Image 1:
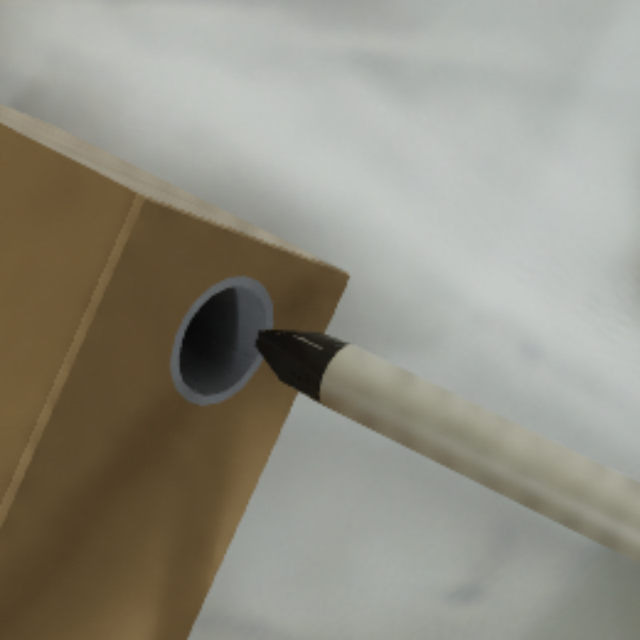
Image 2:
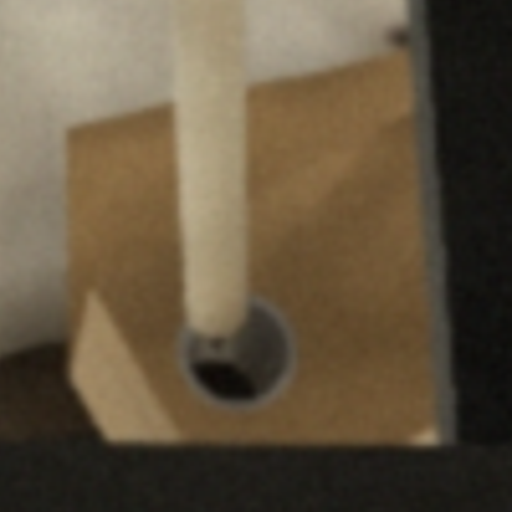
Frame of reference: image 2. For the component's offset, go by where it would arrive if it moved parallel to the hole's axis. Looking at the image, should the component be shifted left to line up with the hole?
No
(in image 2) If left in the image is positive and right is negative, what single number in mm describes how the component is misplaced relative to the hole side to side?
+2 mm
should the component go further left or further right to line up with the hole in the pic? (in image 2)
further right
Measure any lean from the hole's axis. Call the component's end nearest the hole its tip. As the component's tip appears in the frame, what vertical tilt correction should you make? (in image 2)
Tip tilted up
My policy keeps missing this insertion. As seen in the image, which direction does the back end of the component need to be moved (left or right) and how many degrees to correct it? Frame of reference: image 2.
Right, 6 degrees
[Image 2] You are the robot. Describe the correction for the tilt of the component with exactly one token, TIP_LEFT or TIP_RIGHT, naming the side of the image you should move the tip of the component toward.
TIP_LEFT
